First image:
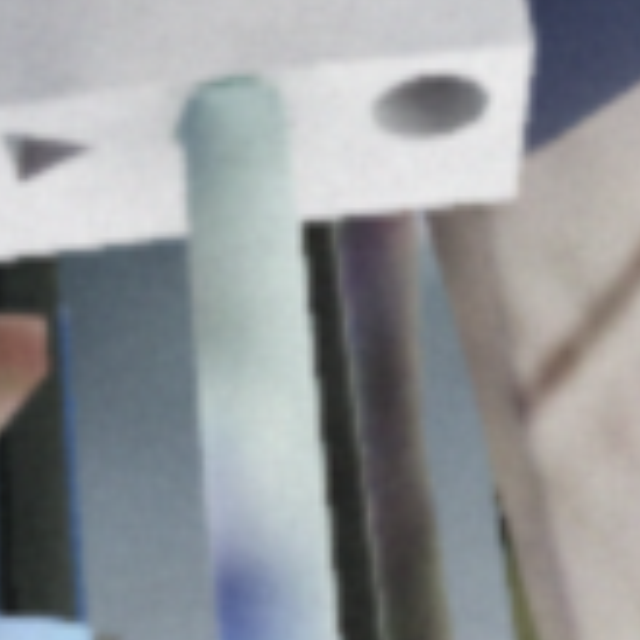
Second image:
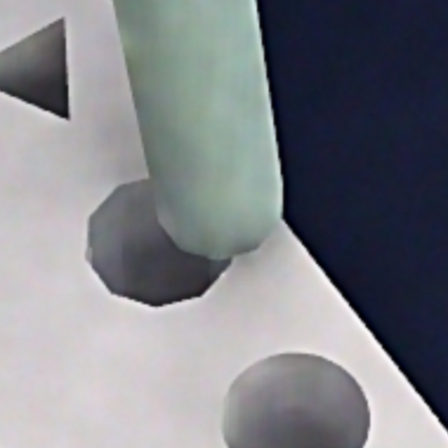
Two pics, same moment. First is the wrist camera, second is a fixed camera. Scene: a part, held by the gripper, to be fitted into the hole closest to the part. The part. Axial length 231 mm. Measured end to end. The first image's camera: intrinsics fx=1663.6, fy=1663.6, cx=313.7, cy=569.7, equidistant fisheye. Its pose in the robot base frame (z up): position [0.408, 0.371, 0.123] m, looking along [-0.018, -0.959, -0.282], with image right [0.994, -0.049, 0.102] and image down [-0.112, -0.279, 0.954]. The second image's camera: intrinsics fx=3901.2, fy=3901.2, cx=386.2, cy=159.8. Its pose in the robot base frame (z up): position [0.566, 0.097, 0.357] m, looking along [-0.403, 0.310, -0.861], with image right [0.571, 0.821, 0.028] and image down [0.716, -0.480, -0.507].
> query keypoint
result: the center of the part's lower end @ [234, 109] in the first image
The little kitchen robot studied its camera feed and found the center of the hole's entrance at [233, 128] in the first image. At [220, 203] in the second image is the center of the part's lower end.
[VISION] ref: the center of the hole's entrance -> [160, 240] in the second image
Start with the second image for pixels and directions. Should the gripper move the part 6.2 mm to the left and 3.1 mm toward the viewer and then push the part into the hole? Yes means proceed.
No. Tilt the part's tail end 4.4° to the right, pivoting on its leading end. Then make that move, and slide it straight in.
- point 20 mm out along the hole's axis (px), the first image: [247, 272]
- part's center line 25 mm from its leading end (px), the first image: [250, 304]
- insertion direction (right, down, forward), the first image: [-0.10, -0.95, 0.28]
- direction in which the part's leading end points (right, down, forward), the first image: [-0.09, -0.97, 0.21]
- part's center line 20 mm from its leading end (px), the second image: [203, 105]
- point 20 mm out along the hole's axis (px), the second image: [155, 138]
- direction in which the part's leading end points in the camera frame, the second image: [0.05, 0.48, 0.87]
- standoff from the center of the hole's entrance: 1.6 mm
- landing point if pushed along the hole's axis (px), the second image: [220, 211]
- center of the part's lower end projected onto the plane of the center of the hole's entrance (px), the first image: [233, 98]
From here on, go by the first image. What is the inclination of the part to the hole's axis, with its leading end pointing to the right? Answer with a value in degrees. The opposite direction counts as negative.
0.9
